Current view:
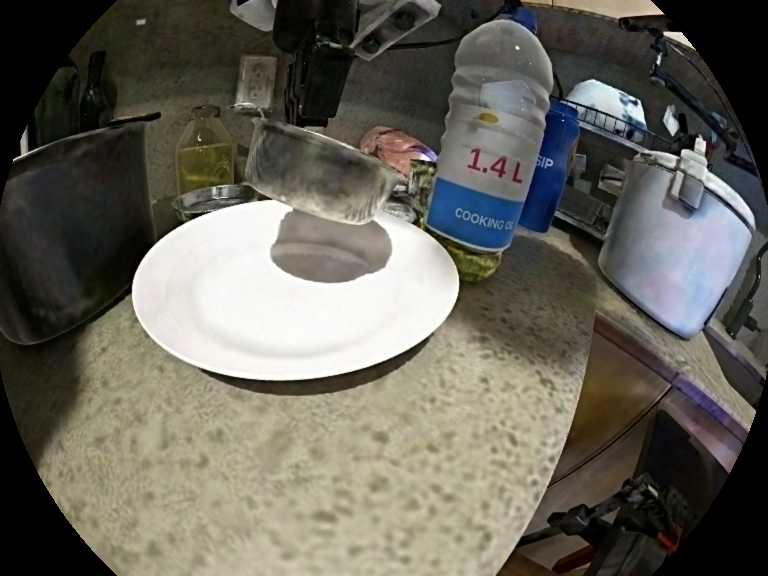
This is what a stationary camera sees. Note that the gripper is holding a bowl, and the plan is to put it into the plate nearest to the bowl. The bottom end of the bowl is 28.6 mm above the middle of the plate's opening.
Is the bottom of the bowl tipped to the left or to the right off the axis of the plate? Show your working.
Bottom at [306, 201]
30 mm back along its center line: [322, 161]
If it were straight, that would be at [309, 158]
The difference has a component of 13.9 px to the right
At about 1.49 px/mm, that's 13.9 / 1.49 = 9.3 mm
Its back end leans asin(9.3 / 30) = 18° that way, so its bottom points to the left
=> left
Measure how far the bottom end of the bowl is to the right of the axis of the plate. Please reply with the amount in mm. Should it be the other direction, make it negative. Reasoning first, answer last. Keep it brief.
Bottom at [306, 201], plate at [293, 242]
Gap along the axis ≈ 28.6 mm
Pushed straight in, it lands at [304, 238]
Its miss has a component of 11.4 px to the right
Scale that way ≈ 1.37 px/mm
Offset = 11.4 / 1.37 = 8.3 mm
=> 8.3
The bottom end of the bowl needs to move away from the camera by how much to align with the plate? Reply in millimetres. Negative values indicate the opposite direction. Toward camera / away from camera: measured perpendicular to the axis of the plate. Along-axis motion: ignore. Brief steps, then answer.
Bottom at [306, 201], plate at [293, 242]
Gap along the axis ≈ 28.6 mm
Pushed straight in, it lands at [304, 238]
Its miss has a component of 4.1 px further from the camera
Scale that way ≈ 0.57 px/mm
Offset = 4.1 / 0.57 = 7.2 mm
=> -7.2
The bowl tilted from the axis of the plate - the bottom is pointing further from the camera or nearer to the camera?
nearer
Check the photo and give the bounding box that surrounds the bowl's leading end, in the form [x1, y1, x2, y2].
[247, 181, 362, 226]
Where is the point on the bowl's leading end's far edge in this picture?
[303, 192]
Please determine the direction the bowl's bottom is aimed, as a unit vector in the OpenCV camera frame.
[-0.41, 0.85, 0.33]
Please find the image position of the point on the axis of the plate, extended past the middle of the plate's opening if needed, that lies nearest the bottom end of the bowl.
[294, 204]
